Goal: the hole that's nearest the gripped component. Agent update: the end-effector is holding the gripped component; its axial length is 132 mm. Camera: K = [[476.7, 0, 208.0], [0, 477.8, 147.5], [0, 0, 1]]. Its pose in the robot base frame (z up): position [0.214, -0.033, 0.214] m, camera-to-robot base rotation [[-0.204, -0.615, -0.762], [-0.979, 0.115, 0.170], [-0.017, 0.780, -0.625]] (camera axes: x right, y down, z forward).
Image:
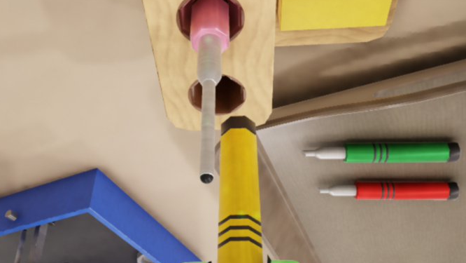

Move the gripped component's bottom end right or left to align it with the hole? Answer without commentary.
Left
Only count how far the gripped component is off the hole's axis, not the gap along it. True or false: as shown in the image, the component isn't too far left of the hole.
True
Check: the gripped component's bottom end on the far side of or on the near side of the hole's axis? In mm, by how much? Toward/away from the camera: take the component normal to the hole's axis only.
Near side, 4 mm
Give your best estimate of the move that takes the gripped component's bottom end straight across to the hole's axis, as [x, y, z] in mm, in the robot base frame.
[-2.5, 8.9, 0.0]
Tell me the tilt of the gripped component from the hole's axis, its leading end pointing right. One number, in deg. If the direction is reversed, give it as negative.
1
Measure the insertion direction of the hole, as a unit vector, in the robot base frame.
[0.00, 0.00, -1.00]
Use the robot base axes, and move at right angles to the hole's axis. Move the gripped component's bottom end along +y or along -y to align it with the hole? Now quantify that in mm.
+y, 9 mm
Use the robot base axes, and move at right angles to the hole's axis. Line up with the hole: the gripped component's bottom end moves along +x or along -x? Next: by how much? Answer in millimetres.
-x, 3 mm
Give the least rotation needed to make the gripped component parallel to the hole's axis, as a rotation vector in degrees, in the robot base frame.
[-1, -8, 0]
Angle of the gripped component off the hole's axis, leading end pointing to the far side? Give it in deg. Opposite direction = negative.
8
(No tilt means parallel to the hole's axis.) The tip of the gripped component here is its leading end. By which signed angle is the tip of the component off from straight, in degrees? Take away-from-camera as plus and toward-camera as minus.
+8°
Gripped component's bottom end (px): (238, 127)
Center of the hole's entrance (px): (217, 95)
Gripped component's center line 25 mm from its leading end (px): (239, 175)
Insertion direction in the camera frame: [0.02, -0.78, 0.63]
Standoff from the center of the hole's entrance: 21 mm
